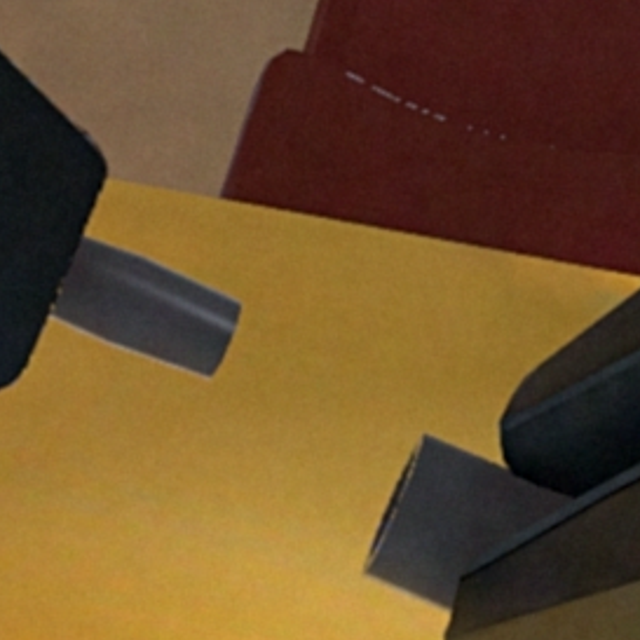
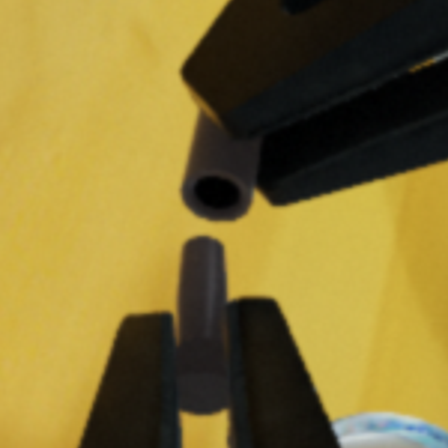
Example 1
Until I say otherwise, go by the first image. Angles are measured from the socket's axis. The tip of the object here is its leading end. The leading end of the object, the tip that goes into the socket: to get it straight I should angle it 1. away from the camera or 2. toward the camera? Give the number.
2

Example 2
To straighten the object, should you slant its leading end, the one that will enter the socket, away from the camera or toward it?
toward

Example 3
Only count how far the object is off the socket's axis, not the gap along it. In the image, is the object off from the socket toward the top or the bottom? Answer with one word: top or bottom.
top

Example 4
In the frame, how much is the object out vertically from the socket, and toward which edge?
4.6 mm, toward the top edge

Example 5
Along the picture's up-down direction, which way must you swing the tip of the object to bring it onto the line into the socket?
Downward

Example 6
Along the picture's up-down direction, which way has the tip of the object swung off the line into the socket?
Upward
